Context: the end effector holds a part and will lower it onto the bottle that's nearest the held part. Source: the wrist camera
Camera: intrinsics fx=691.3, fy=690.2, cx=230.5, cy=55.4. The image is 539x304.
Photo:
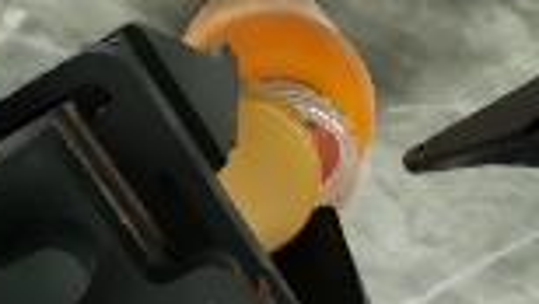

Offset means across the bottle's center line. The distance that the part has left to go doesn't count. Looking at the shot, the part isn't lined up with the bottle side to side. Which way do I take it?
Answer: Right

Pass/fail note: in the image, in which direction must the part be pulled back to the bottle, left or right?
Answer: Right

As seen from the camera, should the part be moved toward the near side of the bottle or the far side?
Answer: far
